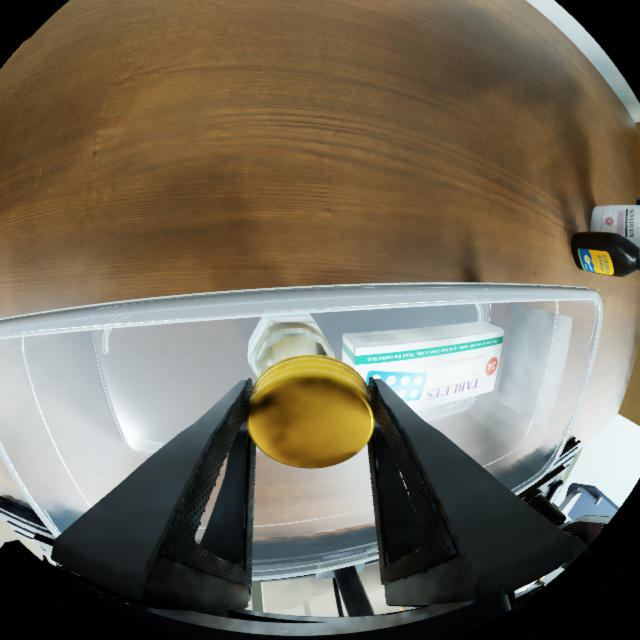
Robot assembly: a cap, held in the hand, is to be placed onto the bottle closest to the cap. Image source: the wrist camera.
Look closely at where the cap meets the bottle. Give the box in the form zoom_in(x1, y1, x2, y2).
zoom_in(220, 280, 400, 460)
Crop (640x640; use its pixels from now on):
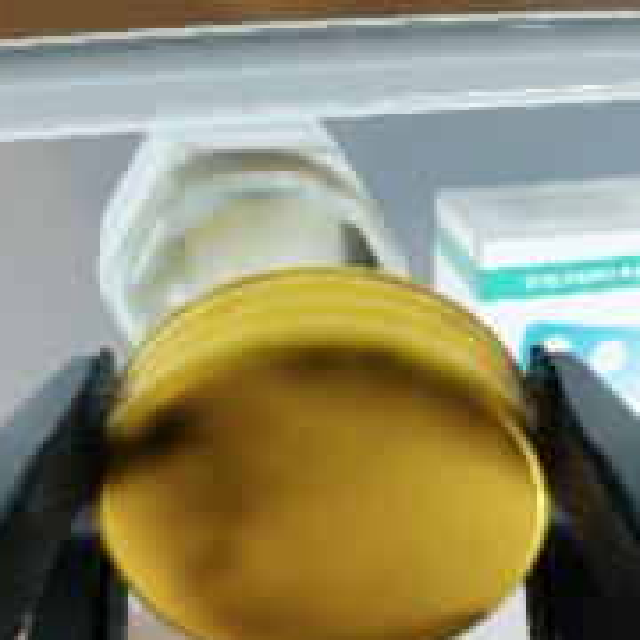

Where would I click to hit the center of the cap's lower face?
(322, 452)

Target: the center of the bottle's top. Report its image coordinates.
(270, 321)

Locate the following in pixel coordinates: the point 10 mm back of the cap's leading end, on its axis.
(322, 521)

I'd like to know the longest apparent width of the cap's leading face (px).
428 px

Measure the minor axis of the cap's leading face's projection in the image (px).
334 px

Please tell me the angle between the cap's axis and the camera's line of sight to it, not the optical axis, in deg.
38.3 deg

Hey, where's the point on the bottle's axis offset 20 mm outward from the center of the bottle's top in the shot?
(296, 393)

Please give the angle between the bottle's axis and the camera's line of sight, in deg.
24.4 deg

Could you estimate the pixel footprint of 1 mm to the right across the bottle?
8.0

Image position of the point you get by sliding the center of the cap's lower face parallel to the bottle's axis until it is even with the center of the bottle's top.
(273, 319)

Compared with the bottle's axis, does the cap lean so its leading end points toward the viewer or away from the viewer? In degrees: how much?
toward, 4.1 deg

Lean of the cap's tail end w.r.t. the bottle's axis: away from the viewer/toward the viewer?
away

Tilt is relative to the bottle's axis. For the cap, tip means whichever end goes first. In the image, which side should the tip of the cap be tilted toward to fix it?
Left

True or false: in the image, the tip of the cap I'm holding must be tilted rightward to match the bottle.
False
